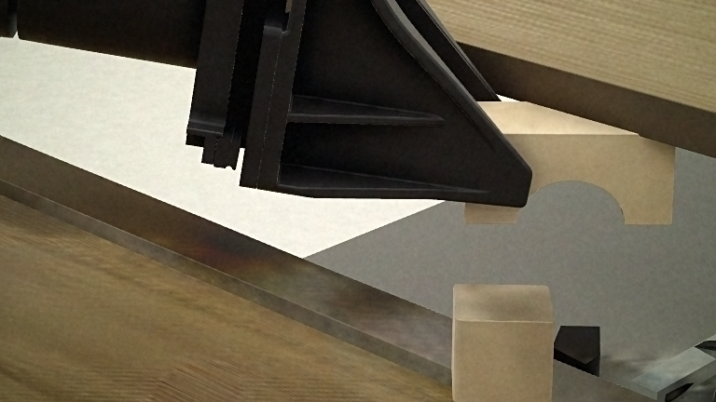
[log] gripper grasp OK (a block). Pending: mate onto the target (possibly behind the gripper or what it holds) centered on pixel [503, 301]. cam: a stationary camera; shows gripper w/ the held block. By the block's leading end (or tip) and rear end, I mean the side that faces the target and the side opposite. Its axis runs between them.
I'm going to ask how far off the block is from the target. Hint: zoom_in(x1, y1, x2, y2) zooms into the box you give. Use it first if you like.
zoom_in(260, 12, 650, 402)
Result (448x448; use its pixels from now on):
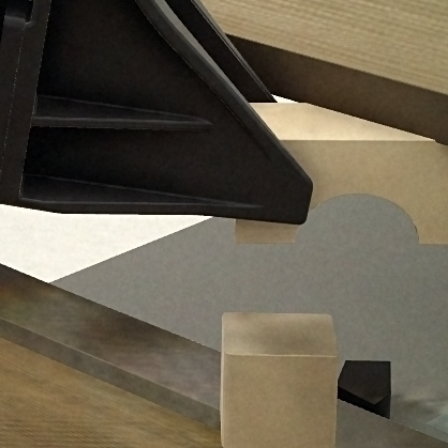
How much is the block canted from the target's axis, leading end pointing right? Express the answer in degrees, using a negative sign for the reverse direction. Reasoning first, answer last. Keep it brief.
Leading end at (350, 223)
20 mm back along its center line: (353, 153)
If it were straight, that would be at (353, 152)
The difference has a component of 0.6 px left
At about 3.83 px/mm, that's 0.6 / 3.83 = 0.2 mm
Its rear end leans asin(0.2 / 20) = 1° that way, so its leading end points right
So: 1
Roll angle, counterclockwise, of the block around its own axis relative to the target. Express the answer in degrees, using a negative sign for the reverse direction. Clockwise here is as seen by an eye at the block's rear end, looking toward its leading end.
0
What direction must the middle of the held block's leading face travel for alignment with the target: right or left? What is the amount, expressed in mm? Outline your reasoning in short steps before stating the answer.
Leading end at (350, 223), target at (279, 333)
Gap along the axis ≈ 33.3 mm
Pushed straight on, it lands at (345, 338)
Its miss has a component of 66.7 px right
Scale that way ≈ 3.71 px/mm
Offset = 66.7 / 3.71 = 18.0 mm
So: 18.0 mm left
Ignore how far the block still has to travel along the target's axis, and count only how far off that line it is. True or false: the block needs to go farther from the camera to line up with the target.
True
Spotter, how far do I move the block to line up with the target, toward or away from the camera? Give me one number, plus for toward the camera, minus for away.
-1.7 mm
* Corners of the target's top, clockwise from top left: (221, 311), (333, 313), (339, 355), (223, 353)
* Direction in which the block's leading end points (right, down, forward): [0.00, 0.93, 0.37]
